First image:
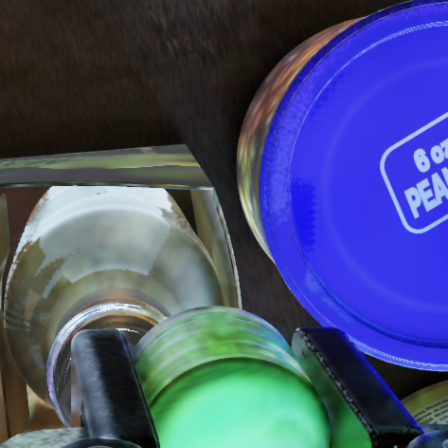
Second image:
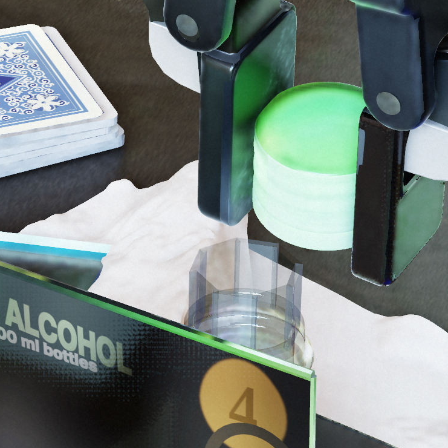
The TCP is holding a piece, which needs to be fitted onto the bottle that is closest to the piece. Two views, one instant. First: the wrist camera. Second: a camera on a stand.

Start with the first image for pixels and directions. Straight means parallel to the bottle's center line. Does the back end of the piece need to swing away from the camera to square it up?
No
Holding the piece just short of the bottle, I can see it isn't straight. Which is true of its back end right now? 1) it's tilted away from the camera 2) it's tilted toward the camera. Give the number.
1
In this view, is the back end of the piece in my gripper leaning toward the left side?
No
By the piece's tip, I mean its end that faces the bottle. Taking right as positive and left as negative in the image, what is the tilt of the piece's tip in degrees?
-2°
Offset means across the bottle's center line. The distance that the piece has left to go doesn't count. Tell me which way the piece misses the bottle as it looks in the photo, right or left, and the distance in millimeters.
Right, 12.9 millimeters
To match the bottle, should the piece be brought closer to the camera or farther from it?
Farther
